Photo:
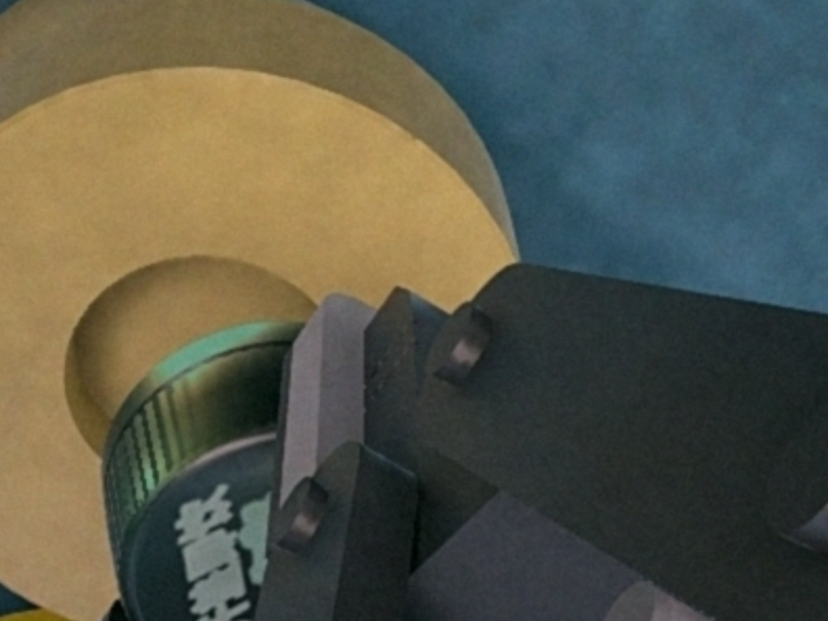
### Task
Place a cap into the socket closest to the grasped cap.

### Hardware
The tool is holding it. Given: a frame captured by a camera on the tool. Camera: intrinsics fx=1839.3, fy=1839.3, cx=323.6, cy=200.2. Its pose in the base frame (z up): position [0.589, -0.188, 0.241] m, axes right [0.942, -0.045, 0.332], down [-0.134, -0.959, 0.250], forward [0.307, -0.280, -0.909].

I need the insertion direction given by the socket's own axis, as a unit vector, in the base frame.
[0.33, 0.14, -0.93]

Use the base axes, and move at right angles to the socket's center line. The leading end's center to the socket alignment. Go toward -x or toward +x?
-x

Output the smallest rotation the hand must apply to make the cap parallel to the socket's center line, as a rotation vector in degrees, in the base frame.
[-4, -12, -3]

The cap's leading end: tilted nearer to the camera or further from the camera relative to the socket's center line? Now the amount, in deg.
nearer, 4°

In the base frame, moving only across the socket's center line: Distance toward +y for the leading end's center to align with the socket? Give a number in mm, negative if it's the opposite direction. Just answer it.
-11

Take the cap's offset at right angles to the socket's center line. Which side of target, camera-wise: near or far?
Near.

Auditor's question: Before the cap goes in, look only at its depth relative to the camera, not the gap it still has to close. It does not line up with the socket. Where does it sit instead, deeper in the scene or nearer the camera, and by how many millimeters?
Nearer the camera, 12 mm

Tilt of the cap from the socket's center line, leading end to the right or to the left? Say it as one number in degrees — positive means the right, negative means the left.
-12

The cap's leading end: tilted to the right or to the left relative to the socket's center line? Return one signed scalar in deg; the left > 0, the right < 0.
12

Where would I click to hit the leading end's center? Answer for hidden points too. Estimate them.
[261, 455]

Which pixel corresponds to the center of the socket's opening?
[204, 381]

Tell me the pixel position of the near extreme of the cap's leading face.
[274, 318]

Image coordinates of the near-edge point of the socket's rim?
[213, 255]

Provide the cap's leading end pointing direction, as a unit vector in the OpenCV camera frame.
[-0.22, -0.48, 0.85]

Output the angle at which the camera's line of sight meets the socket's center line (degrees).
30°

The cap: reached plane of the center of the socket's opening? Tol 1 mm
no

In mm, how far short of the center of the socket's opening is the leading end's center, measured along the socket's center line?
34 mm

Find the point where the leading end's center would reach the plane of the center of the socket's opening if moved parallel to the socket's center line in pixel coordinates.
[268, 290]
